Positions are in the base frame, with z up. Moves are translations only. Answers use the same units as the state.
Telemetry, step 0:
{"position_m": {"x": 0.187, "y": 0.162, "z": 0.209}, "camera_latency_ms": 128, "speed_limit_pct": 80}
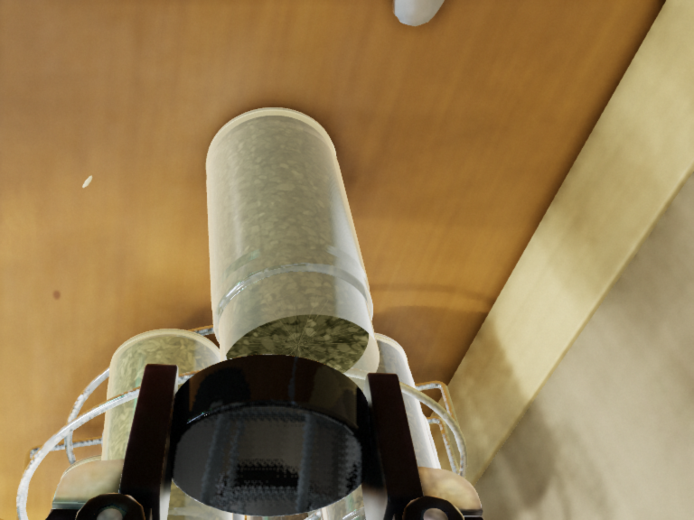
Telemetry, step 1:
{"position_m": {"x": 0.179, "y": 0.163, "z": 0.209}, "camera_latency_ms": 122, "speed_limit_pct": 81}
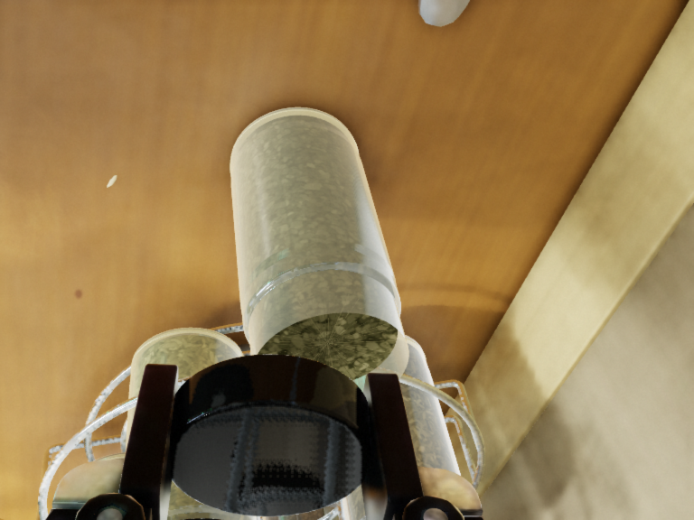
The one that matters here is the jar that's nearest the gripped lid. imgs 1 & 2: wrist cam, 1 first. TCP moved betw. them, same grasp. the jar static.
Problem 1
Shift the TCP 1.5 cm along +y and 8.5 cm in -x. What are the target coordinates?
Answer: {"x": 0.094, "y": 0.178, "z": 0.209}
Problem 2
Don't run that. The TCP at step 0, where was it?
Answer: {"x": 0.187, "y": 0.162, "z": 0.209}
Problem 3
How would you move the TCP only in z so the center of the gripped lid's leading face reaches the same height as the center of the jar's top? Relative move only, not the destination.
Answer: {"x": 0.000, "y": 0.000, "z": -0.023}
